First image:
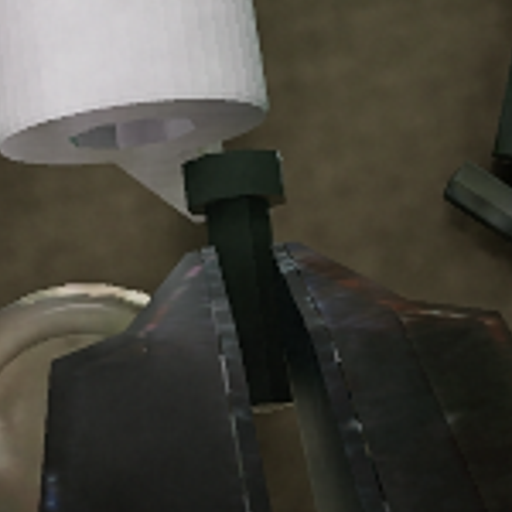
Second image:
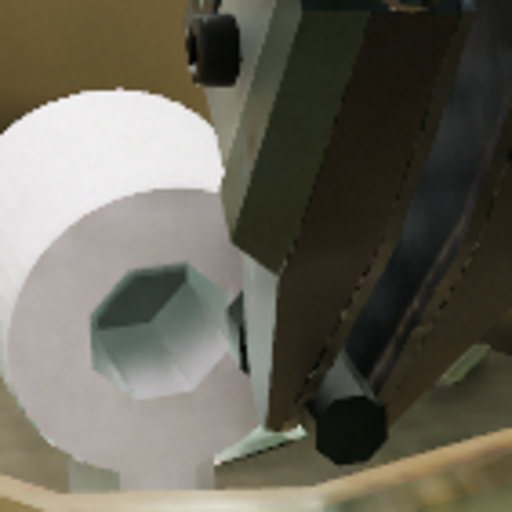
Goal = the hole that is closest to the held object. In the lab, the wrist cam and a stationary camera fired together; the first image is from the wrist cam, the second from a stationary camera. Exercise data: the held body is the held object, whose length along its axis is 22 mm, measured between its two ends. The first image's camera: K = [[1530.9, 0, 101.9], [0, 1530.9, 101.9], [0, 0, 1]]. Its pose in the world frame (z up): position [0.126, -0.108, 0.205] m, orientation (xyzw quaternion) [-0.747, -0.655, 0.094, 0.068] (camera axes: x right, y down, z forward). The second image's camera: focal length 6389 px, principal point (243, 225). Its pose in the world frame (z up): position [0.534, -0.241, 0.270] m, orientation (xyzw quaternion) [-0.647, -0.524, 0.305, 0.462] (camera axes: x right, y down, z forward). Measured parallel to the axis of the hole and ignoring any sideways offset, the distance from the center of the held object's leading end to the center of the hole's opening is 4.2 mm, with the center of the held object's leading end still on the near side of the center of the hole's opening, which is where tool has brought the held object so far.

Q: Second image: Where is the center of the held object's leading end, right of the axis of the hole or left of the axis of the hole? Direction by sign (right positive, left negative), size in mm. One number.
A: 9
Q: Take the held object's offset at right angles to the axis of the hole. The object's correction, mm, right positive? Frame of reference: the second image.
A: -9 mm
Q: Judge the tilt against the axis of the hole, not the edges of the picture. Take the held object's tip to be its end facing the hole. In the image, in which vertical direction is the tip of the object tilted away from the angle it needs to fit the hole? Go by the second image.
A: Down
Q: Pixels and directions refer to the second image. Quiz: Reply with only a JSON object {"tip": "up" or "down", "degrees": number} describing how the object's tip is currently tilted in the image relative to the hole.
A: {"tip": "down", "degrees": 2}
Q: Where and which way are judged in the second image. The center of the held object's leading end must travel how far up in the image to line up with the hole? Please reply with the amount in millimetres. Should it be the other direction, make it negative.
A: -2
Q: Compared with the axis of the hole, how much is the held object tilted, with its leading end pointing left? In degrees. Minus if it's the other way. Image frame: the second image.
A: -1
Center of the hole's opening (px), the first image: (132, 134)
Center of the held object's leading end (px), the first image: (231, 161)
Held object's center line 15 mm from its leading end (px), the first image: (252, 330)
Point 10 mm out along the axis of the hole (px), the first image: (147, 242)
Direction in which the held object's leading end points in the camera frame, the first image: [-0.10, -0.96, 0.26]
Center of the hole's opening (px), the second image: (160, 331)
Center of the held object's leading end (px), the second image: (280, 321)
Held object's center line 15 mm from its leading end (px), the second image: (329, 396)
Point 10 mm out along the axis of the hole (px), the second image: (193, 384)
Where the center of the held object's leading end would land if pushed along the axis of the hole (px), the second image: (266, 299)
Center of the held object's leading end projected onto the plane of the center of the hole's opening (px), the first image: (224, 115)
